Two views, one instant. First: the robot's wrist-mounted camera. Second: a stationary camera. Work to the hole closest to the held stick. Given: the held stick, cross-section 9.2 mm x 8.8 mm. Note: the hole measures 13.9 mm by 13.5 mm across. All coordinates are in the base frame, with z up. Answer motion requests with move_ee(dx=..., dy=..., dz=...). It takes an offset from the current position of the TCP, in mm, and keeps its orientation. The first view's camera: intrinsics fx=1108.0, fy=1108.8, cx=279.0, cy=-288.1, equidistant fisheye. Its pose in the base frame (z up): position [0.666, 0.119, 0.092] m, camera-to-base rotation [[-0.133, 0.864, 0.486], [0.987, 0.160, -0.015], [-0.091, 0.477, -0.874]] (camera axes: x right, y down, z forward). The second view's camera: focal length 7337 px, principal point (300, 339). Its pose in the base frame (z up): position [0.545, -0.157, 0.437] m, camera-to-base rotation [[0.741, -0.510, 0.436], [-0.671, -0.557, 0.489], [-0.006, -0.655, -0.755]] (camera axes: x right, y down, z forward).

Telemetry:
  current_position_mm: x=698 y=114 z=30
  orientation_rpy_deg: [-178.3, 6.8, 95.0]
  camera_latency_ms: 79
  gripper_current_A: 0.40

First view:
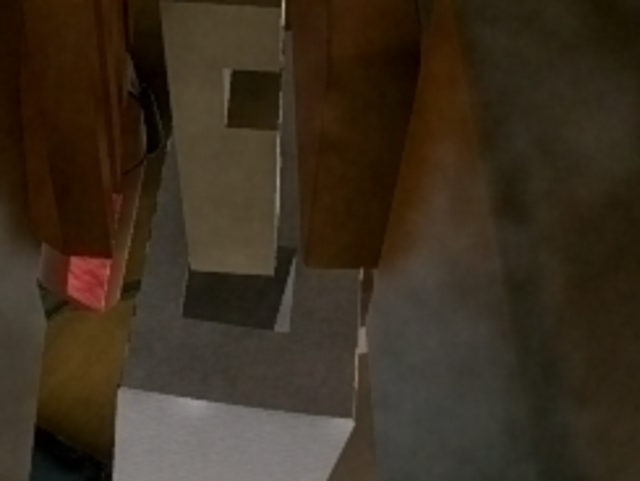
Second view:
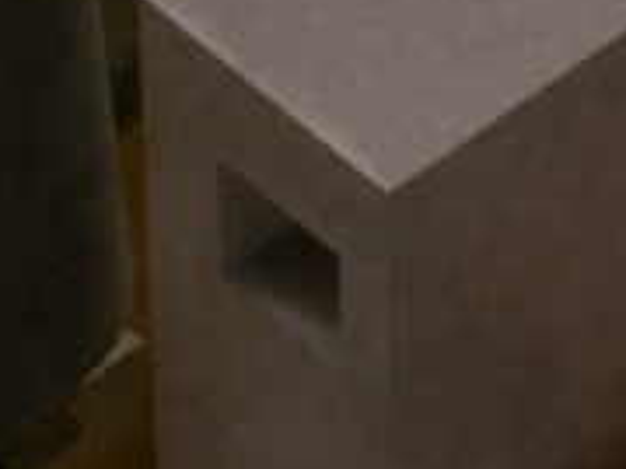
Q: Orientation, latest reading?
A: [-178.3, 6.8, 95.0]
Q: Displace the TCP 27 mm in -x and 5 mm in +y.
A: move_ee(dx=-27, dy=5, dz=0)
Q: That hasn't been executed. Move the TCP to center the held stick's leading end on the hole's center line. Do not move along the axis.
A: move_ee(dx=0, dy=2, dz=-7)
